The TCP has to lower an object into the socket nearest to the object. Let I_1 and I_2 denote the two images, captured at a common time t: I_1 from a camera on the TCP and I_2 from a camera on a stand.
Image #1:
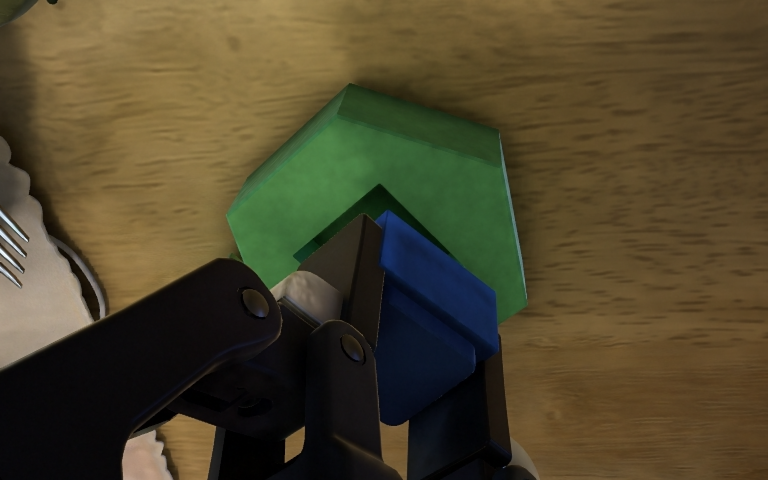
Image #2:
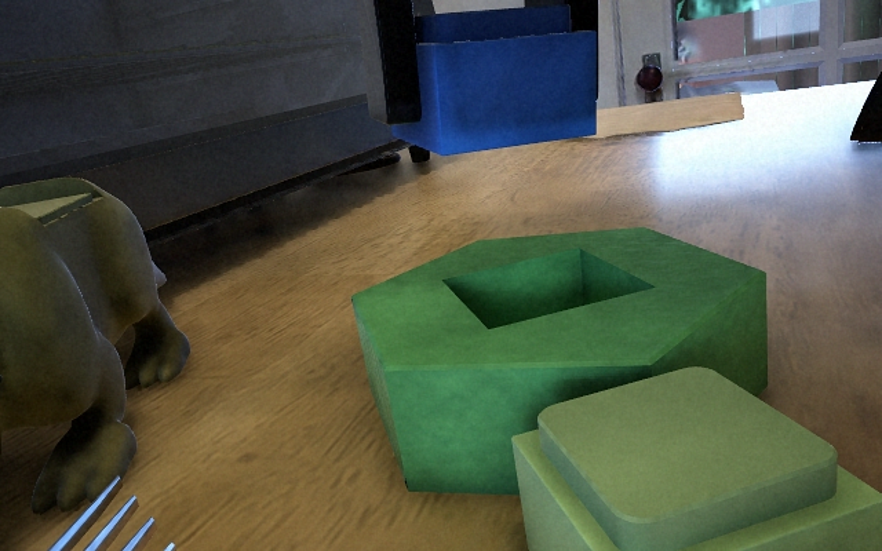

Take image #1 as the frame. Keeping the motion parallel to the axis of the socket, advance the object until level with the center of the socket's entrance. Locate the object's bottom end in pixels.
[404, 228]
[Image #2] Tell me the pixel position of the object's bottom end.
[488, 135]
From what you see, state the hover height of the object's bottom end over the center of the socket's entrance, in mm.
29.8
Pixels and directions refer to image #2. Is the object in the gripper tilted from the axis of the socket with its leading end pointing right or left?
Left
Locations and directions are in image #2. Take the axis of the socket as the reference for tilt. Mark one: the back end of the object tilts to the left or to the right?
right
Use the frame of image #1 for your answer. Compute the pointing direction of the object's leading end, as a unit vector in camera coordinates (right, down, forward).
[0.08, -0.57, 0.82]
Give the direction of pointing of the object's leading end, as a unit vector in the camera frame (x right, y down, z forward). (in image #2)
[0.07, 0.94, 0.34]
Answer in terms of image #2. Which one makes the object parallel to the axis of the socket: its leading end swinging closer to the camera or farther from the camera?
Closer
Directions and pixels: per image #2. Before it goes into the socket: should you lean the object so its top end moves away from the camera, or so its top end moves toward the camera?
away
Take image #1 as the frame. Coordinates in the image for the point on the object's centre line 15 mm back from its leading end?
[390, 337]
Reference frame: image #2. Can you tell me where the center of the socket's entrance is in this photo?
[539, 283]
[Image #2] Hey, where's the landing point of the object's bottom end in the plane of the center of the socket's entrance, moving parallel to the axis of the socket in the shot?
[506, 271]
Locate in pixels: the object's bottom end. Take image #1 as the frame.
[395, 292]
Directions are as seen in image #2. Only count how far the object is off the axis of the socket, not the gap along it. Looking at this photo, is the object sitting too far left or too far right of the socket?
It's sitting too far left.
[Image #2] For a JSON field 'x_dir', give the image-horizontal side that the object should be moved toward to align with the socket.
right
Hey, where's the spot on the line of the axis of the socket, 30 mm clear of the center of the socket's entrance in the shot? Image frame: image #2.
[522, 136]
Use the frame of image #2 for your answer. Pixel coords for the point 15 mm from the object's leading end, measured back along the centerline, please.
[484, 60]
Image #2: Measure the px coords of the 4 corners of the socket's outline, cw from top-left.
[441, 280], [579, 247], [656, 287], [488, 329]
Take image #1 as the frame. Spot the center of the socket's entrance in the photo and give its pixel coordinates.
[378, 262]
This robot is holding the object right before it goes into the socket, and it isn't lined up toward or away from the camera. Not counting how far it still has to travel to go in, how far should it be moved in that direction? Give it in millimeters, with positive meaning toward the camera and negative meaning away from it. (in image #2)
+10.7 mm
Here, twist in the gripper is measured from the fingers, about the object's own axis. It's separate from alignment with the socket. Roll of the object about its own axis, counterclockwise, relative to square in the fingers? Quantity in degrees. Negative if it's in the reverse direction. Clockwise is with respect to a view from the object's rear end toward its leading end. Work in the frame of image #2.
5
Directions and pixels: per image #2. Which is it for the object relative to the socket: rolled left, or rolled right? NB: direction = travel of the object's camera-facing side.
Right
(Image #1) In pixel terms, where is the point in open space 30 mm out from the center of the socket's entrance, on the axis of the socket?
[365, 329]
